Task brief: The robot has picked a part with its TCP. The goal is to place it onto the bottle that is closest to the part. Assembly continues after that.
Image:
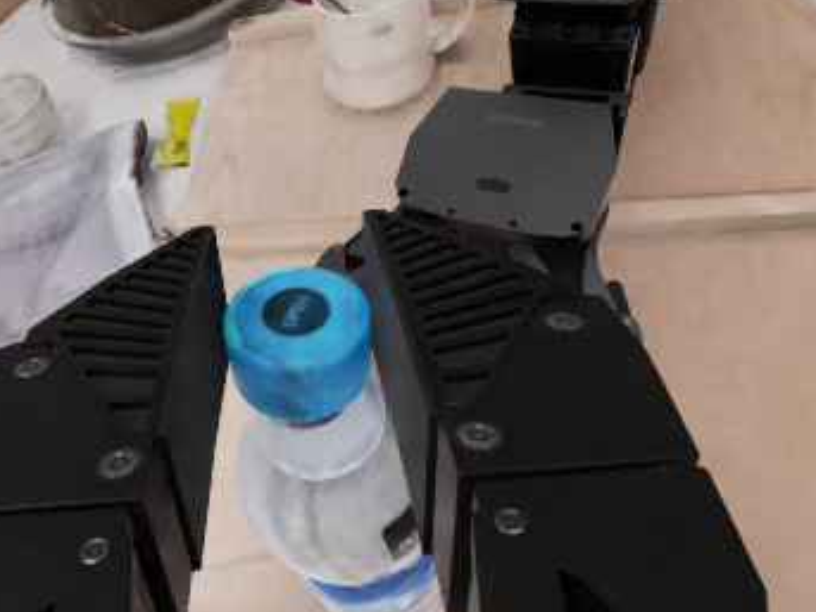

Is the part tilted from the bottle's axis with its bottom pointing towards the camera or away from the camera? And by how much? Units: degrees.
5.7° towards

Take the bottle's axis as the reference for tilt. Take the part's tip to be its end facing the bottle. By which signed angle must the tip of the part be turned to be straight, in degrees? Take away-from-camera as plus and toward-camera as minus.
+5.7°

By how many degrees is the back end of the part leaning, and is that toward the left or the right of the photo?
10.6°, toward the right.

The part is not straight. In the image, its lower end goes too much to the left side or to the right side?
left

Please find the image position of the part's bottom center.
(301, 365)

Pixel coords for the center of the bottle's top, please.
(306, 386)

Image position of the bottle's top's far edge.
(290, 346)

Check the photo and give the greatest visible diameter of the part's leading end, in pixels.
138

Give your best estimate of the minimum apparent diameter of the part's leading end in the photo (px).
105

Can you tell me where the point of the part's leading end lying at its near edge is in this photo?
(325, 418)

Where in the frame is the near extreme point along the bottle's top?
(325, 431)

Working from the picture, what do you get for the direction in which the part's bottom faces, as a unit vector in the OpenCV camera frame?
[0.09, 0.65, 0.76]

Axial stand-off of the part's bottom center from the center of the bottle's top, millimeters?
8.4 mm

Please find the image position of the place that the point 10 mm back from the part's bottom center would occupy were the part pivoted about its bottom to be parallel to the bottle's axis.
(291, 341)

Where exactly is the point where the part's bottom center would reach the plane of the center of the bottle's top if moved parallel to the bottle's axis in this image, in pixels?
(309, 383)
